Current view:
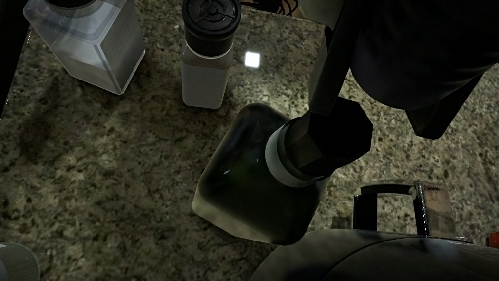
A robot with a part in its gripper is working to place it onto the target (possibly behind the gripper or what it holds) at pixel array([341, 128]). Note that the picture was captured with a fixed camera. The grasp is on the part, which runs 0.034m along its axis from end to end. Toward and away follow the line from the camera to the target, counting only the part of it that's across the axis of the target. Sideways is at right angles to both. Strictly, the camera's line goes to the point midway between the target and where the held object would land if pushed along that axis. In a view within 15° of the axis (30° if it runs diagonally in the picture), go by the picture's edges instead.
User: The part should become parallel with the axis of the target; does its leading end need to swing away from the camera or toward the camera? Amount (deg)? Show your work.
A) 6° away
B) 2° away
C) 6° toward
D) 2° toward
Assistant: If it were straight, the part would be seen about 46° from end-on
It's seen about 40° from end-on
Its rear end leans 46 - 40 = 6° toward the camera, so its leading end points away from the camera
So: C
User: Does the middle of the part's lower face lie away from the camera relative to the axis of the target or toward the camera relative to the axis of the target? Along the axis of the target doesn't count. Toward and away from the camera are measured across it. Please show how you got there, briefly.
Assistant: Leading end at [400, 60], target at [341, 128]
Gap along the axis ≈ 27.0 mm
Pushed straight on, it lands at [353, 96]
Its miss has a component of 29.2 px away from the camera
Scale that way ≈ 2.35 px/mm
Offset = 29.2 / 2.35 = 12.4 mm
So: away
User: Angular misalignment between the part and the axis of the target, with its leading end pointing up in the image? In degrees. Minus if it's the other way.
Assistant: -6
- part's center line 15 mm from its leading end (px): [431, 28]
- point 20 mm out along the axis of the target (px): [372, 108]
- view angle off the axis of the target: 32°
